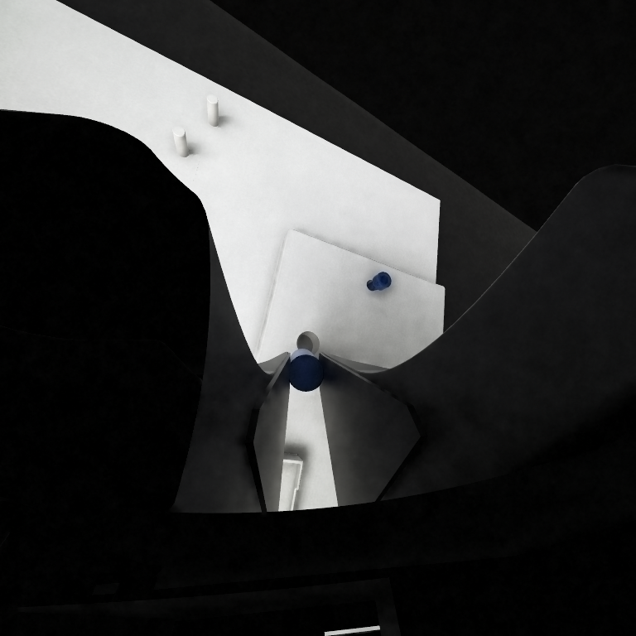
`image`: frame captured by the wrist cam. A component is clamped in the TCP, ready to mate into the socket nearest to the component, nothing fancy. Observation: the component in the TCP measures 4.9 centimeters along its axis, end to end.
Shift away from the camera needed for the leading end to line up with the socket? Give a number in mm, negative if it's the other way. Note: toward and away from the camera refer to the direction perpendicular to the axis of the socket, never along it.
+10.9
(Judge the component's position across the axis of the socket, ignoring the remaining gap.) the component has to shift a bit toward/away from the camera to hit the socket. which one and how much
away, 10.9 mm
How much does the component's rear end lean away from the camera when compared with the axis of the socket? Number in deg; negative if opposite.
-17
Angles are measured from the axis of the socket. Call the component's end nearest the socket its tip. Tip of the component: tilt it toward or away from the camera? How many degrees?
Toward, 17°
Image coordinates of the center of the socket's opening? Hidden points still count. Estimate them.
(308, 343)
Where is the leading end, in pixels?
(302, 361)
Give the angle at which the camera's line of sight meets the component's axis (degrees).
6°
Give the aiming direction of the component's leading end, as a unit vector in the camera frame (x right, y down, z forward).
[-0.09, 0.07, 0.99]
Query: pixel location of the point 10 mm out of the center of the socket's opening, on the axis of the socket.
(313, 341)
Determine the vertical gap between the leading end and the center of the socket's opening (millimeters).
12.6 mm
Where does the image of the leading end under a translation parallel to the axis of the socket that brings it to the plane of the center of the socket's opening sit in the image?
(297, 362)
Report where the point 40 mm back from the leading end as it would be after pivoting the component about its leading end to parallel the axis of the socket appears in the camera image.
(327, 357)
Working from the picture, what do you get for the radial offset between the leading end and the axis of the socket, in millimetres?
15.1 mm
